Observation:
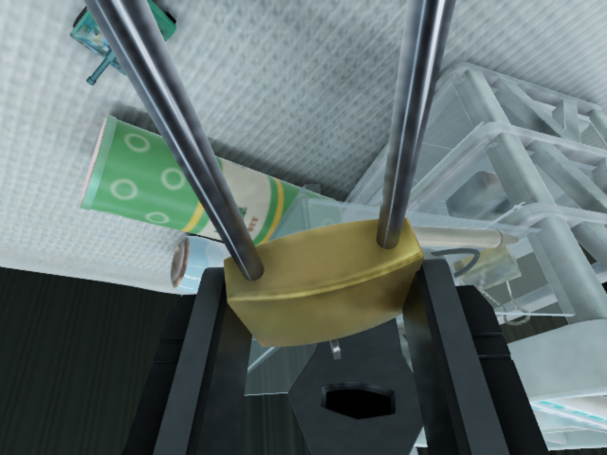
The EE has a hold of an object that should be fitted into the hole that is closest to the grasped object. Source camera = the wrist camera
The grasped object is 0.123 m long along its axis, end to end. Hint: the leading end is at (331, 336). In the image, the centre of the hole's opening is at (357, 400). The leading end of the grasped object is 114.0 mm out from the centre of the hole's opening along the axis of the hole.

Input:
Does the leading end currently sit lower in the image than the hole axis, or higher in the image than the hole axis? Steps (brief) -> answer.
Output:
Leading end at (331, 336), hole at (357, 400)
Gap along the axis ≈ 114.0 mm
Pushed straight in, it lands at (344, 386)
Its miss has a component of 14.1 px toward the top of the picture
Scale that way ≈ 1.93 px/mm
Offset = 14.1 / 1.93 = 7.3 mm
Final answer: Higher
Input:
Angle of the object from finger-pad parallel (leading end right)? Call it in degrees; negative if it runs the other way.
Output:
0
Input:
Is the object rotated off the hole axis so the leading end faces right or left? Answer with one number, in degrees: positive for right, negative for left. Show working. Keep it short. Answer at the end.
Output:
Leading end at (331, 336)
50 mm back along its center line: (322, 263)
If it were straight, that would be at (315, 270)
The difference has a component of 6.9 px right
At about 5.25 px/mm, that's 6.9 / 5.25 = 1.3 mm
Its back end leans asin(1.3 / 50) = 1° that way, so its leading end points left
Final answer: -1
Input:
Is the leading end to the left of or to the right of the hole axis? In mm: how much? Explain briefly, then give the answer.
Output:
Leading end at (331, 336), hole at (357, 400)
Gap along the axis ≈ 114.0 mm
Pushed straight in, it lands at (344, 386)
Its miss has a component of 12.9 px left
Scale that way ≈ 1.78 px/mm
Offset = 12.9 / 1.78 = 7.2 mm
Final answer: 7.2 mm left
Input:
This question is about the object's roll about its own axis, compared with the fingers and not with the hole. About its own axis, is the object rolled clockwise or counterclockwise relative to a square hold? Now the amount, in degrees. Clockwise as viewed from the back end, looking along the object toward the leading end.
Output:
12° counterclockwise
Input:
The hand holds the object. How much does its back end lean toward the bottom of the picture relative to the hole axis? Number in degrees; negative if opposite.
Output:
-1
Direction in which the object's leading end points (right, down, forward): [0.10, 0.53, 0.84]
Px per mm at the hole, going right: 1.8
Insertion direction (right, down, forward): [0.13, 0.51, 0.85]
